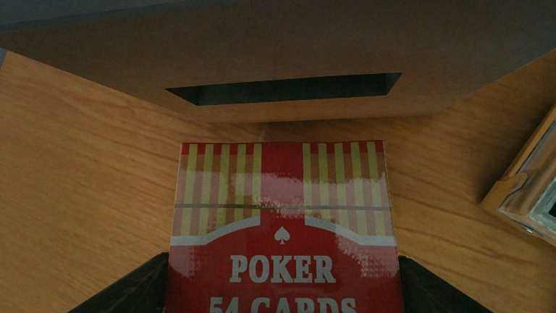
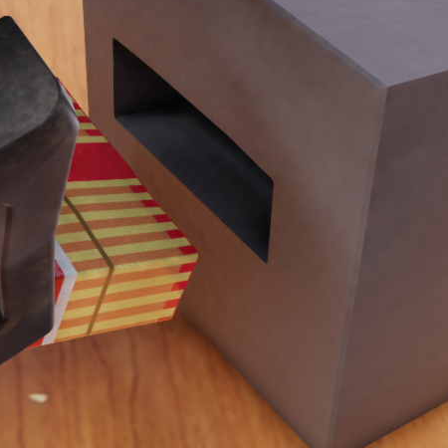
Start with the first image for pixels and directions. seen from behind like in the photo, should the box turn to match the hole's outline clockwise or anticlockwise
anticlockwise

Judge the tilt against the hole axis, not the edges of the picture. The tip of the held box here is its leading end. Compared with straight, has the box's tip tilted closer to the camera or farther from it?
Farther from the camera.

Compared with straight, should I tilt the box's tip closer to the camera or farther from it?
Closer to the camera.

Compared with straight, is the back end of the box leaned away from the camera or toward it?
Toward the camera

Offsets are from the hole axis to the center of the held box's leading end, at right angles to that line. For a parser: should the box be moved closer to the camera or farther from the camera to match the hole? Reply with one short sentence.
It should be moved closer to the camera.

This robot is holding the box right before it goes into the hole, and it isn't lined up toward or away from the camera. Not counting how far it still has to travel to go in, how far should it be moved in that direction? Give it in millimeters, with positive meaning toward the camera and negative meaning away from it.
+9 mm
